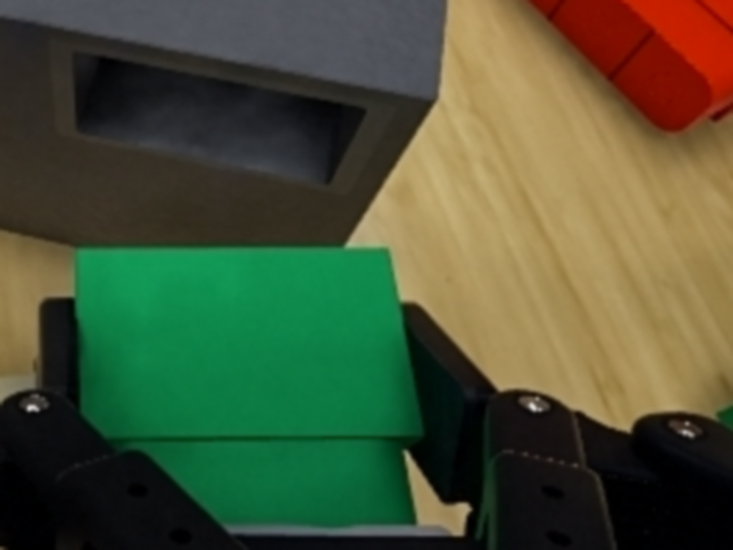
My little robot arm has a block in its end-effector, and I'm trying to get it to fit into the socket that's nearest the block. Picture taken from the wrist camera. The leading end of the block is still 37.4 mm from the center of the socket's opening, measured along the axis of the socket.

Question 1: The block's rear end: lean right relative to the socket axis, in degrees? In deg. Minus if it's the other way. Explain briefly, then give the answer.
Leading end at (220, 280)
30 mm back along its center line: (233, 417)
If it were straight, that would be at (192, 414)
The difference has a component of 41.0 px right
At about 5.11 px/mm, that's 41.0 / 5.11 = 8.0 mm
Its rear end leans asin(8.0 / 30) = 15° that way, so its leading end points left
Answer: 15

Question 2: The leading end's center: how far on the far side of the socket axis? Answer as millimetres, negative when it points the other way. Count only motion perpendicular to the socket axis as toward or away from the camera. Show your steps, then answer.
Leading end at (220, 280), socket at (207, 121)
Gap along the axis ≈ 37.4 mm
Pushed straight in, it lands at (250, 137)
Its miss has a component of 7.2 px to the far side
Scale that way ≈ 2.44 px/mm
Offset = 7.2 / 2.44 = 3.0 mm
Answer: 3.0

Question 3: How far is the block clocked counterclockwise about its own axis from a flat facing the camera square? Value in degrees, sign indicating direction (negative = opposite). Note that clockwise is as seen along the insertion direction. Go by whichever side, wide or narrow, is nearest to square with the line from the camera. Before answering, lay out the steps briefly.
Across its leading end, its midline runs from (74, 280) to (365, 279)
Square to the camera, that would run from (77, 292) to (372, 267)
So it's rolled about 12° clockwise
Answer: -12

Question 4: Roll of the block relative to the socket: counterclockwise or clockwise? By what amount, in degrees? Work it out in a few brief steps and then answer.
Across its leading end, its midline runs from (74, 280) to (365, 279)
Matched to the socket, that would run from (74, 282) to (367, 277)
So it's rolled about 2° clockwise
Answer: Clockwise, 2°

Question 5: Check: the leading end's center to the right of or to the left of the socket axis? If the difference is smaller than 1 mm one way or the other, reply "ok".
Right

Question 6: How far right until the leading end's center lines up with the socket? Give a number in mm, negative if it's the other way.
-10.4

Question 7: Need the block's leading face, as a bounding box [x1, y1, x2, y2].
[74, 247, 391, 308]

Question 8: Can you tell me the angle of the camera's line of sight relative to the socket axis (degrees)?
55°

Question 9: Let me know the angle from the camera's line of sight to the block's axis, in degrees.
66°
